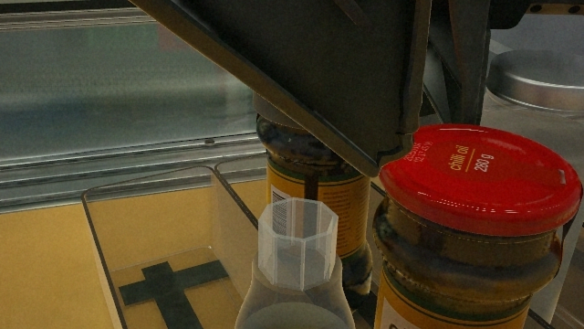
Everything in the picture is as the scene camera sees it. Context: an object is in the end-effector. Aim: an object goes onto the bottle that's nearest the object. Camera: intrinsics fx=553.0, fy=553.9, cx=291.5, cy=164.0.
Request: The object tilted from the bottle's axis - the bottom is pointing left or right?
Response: left

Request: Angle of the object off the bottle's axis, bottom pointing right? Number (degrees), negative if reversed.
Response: -4

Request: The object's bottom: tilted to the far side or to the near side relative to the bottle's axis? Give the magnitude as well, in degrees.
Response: 1° to the near side

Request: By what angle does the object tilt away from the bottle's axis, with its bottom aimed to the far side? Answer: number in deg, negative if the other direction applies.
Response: -1

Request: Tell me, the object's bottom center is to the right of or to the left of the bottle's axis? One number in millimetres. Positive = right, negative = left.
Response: 1.7

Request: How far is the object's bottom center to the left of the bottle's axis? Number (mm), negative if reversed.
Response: -1.7

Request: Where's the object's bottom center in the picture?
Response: (309, 108)

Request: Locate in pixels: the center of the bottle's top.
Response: (298, 218)

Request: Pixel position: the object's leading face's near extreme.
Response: (308, 131)

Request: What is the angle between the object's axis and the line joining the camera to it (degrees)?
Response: 69

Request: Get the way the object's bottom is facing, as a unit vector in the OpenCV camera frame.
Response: [-0.09, 0.89, 0.45]

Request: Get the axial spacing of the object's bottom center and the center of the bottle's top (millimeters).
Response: 31.2

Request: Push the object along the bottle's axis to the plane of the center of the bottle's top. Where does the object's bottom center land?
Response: (305, 218)

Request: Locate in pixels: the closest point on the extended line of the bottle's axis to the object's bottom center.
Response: (302, 108)
